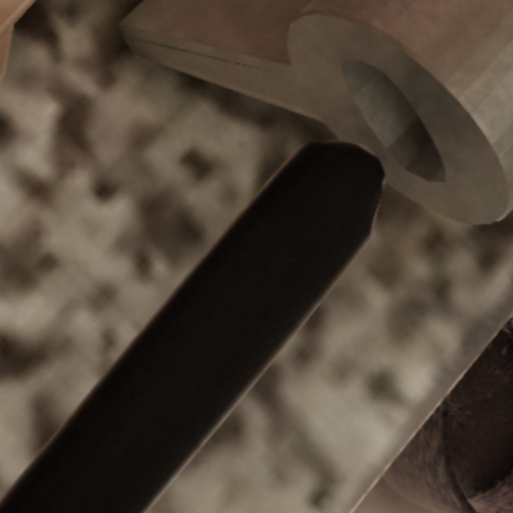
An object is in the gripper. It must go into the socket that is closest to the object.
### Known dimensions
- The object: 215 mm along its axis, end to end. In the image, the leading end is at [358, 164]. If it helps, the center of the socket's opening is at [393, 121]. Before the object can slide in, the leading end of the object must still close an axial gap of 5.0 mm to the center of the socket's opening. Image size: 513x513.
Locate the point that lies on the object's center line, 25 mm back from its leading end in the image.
[252, 292]
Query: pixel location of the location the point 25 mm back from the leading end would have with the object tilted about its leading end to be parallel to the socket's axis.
[231, 301]
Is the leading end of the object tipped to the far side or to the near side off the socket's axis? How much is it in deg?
Far side, 15°
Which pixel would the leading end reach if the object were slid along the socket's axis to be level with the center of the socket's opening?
[382, 139]
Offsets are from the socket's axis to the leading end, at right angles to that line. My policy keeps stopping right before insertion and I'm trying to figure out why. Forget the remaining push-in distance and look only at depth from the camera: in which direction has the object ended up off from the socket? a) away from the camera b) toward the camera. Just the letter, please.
a
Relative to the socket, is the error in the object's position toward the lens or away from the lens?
Away from the lens
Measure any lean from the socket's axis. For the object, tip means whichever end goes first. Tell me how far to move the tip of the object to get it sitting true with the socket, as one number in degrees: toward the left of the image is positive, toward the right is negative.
-2°
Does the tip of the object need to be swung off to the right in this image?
Yes.
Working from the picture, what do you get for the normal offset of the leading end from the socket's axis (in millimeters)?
6.9 mm
